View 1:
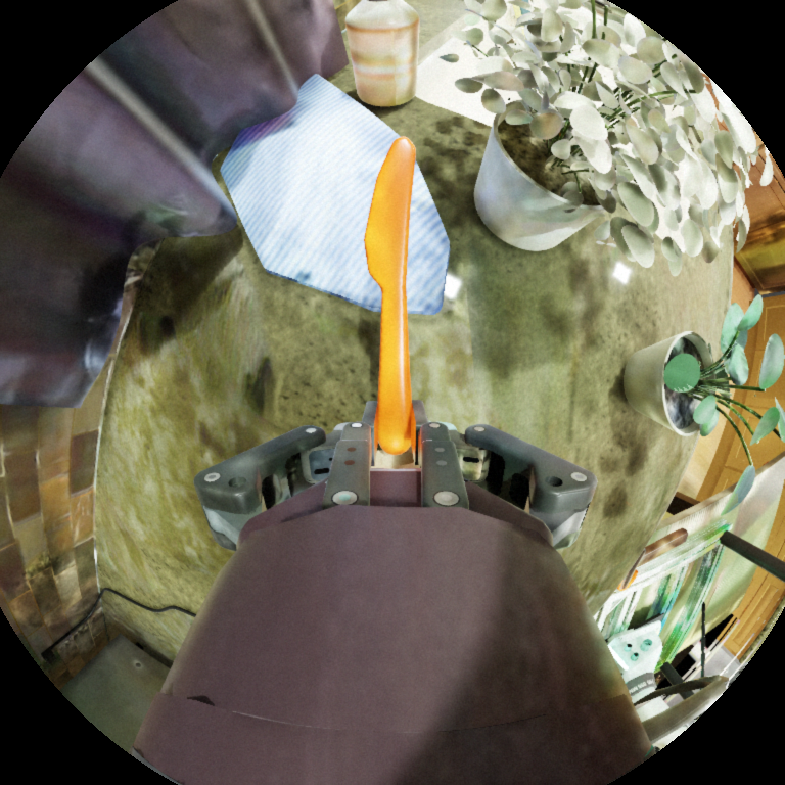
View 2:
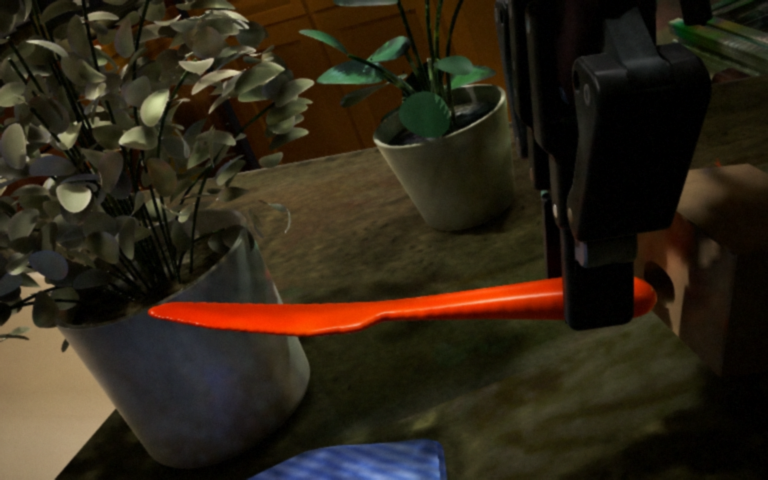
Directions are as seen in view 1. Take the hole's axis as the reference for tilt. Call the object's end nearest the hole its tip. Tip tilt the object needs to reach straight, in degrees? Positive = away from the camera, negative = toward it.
-2°
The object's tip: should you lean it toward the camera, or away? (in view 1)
toward
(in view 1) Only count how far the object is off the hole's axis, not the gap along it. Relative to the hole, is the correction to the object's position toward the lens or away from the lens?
Toward the lens
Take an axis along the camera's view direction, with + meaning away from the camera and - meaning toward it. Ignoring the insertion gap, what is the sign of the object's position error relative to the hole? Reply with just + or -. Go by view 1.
+
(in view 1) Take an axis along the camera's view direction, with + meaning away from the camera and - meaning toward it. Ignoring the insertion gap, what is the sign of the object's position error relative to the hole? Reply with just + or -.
+
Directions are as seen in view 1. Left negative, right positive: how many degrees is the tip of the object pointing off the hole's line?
-5°
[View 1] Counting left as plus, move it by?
-1.4 mm
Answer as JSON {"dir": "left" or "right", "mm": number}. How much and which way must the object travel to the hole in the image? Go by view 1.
{"dir": "right", "mm": 1.4}
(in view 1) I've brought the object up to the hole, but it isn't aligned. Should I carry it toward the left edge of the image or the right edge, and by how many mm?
The right edge, 1.4 mm
